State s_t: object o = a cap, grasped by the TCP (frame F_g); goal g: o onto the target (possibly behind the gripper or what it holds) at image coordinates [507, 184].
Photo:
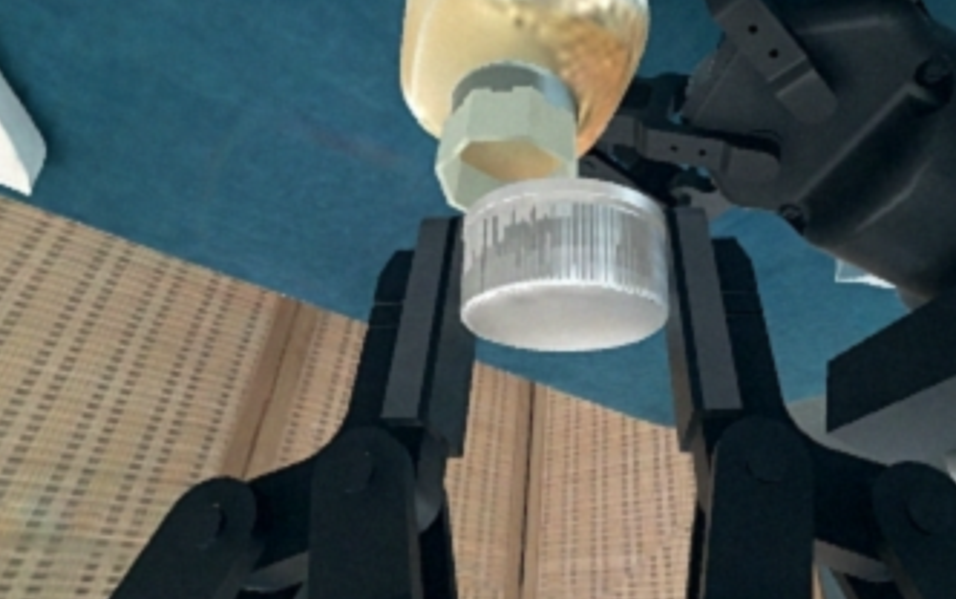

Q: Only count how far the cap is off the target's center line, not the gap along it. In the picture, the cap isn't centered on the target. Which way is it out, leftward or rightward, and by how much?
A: Rightward, 12 mm

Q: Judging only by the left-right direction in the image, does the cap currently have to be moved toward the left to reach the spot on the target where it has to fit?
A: Yes

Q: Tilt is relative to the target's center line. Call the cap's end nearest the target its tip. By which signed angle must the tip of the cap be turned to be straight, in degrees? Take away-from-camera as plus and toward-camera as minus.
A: +9°

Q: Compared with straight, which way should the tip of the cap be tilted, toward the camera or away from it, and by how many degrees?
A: Away from the camera, 9°

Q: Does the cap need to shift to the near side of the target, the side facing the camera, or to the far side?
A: far

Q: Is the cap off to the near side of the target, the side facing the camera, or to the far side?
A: near

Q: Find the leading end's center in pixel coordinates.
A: (565, 230)

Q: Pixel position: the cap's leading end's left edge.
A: (463, 226)

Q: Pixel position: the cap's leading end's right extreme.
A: (663, 234)

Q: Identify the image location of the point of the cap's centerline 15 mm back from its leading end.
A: (565, 308)

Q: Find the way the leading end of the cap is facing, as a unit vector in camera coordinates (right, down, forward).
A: [-0.01, -0.89, 0.45]

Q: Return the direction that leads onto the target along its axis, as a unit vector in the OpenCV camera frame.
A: [0.00, -0.82, 0.58]

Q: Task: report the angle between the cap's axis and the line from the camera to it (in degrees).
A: 62°

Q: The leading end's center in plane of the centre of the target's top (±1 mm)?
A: No

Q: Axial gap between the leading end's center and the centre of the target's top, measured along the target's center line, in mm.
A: 19 mm

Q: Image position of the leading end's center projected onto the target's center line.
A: (500, 258)

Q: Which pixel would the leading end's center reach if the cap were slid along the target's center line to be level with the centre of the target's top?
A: (567, 155)

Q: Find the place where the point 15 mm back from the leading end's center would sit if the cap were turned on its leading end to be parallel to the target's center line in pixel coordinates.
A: (563, 302)
